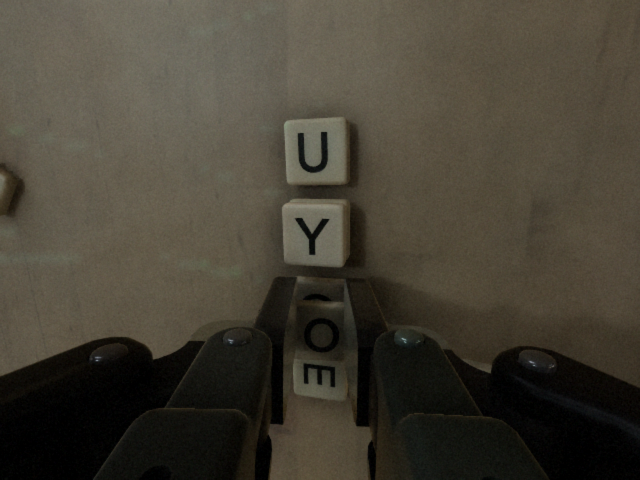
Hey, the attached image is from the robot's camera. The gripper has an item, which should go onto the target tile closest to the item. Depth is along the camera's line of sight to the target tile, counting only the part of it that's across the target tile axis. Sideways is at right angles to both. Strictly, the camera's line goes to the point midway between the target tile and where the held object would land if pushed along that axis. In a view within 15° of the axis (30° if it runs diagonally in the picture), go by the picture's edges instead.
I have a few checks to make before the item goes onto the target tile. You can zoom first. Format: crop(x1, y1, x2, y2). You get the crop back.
crop(250, 240, 400, 390)
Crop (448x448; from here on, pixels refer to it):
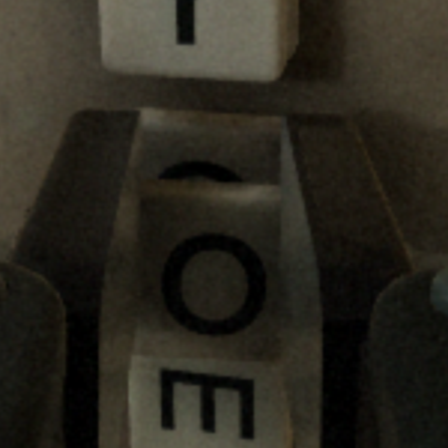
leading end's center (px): (213, 262)
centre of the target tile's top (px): (203, 206)
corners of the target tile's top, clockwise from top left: (116, 118), (290, 130), (289, 294), (123, 277)
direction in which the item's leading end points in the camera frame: [0.05, -0.24, 0.97]
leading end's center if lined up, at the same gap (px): (197, 218)
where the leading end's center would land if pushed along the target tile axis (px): (218, 249)

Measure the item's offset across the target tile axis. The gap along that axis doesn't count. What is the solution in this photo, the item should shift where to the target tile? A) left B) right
A

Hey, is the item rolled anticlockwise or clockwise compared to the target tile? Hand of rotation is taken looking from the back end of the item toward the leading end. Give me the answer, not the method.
clockwise

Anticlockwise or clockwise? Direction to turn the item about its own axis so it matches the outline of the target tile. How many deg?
anticlockwise, 3°

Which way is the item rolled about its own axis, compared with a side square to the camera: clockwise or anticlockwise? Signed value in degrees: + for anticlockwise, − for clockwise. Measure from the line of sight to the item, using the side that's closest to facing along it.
3

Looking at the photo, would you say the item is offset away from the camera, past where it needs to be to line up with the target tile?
Yes

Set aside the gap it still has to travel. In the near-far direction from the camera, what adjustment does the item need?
Move it nearer the camera.

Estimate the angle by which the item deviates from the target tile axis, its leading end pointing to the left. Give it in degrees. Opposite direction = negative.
9

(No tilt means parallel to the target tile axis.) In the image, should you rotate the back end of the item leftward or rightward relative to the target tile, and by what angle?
Leftward, 9°
